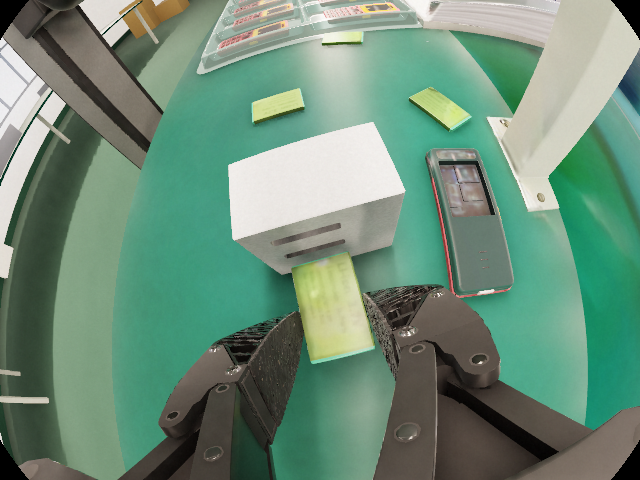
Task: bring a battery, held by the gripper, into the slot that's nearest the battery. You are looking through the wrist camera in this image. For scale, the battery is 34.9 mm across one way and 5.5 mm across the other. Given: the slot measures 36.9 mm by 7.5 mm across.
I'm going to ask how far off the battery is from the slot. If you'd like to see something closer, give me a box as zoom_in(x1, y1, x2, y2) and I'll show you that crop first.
zoom_in(190, 190, 380, 380)
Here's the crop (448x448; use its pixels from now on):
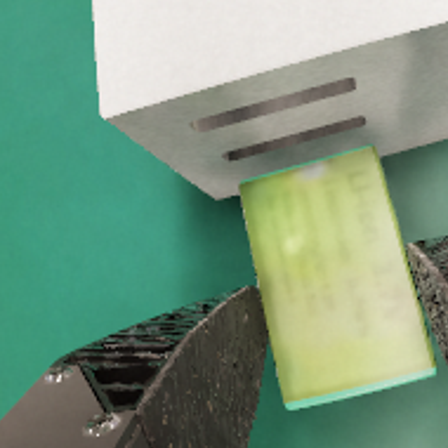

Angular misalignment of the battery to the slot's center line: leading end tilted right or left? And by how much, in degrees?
0 degrees

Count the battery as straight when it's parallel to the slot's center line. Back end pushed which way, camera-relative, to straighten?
Away from the camera.
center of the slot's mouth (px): [293, 139]
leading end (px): [306, 165]
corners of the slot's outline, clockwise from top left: [219, 154], [364, 114], [367, 124], [228, 162]
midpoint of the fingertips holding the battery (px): [336, 284]
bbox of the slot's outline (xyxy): [219, 114, 367, 162]
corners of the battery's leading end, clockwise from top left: [235, 180], [374, 141], [376, 149], [242, 187]
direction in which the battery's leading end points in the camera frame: [-0.22, -0.88, 0.43]
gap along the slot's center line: 7.3 mm
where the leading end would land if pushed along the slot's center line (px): [300, 137]
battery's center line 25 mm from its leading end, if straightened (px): [330, 264]
